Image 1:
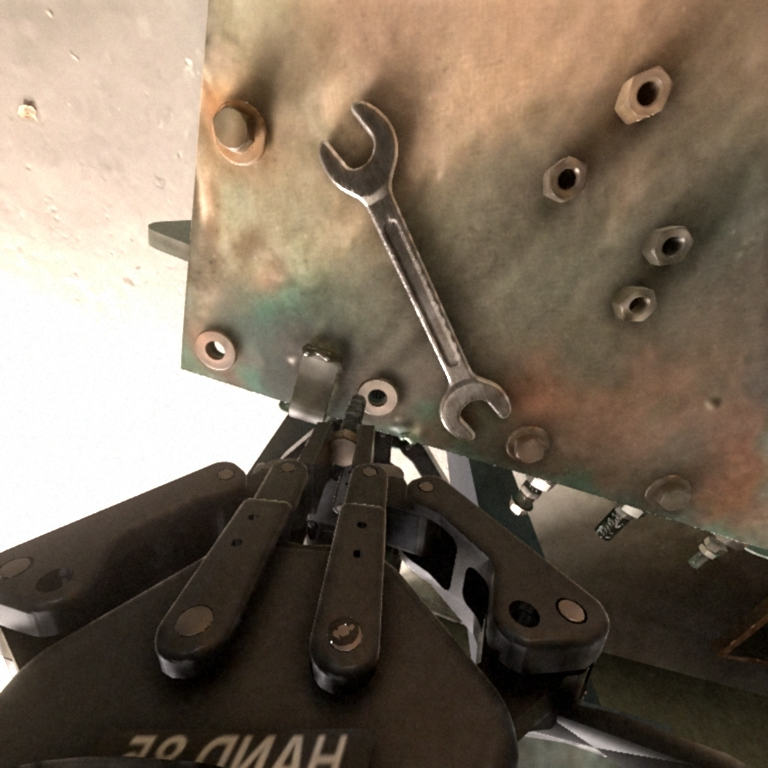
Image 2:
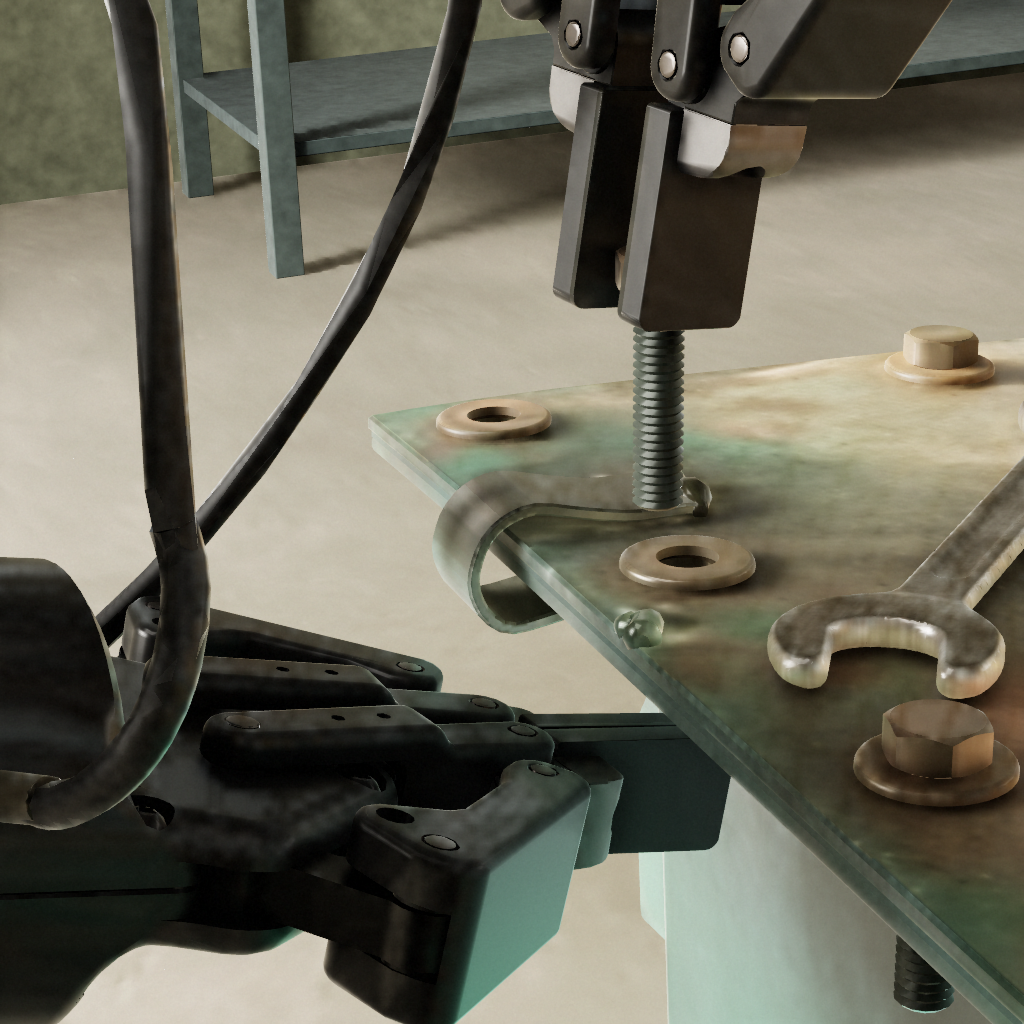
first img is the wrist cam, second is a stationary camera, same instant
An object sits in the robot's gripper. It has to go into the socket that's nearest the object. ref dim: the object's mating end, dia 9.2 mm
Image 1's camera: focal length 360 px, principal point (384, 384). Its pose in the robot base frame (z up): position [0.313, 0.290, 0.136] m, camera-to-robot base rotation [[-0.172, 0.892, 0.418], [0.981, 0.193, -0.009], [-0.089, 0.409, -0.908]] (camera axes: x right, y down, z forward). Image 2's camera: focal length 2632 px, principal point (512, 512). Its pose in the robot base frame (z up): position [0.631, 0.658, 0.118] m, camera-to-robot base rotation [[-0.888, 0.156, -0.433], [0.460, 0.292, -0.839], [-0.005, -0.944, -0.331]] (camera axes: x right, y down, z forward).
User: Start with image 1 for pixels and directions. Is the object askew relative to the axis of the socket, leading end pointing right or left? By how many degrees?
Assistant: Left, 1 degree

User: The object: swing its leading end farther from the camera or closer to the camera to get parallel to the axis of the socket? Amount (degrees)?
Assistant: Farther, 1 degree

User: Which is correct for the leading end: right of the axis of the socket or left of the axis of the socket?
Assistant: Left

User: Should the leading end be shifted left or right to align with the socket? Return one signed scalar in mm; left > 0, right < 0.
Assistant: -9.6
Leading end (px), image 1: (358, 401)
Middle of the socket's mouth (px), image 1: (377, 398)
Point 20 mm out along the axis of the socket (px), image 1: (373, 415)
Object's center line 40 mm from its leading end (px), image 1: (345, 443)
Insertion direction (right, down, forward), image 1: [0.09, -0.41, 0.91]
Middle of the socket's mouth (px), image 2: (687, 556)
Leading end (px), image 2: (657, 504)
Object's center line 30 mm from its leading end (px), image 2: (658, 342)
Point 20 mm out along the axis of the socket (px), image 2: (689, 448)
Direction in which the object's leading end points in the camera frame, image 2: [0.01, 0.94, 0.35]
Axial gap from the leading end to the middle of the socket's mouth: 7.0 mm
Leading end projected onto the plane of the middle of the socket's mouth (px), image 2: (657, 540)
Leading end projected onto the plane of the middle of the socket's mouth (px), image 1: (360, 395)

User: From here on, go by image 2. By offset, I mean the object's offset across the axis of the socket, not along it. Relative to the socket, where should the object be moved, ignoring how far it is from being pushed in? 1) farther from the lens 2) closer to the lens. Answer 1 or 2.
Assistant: 2
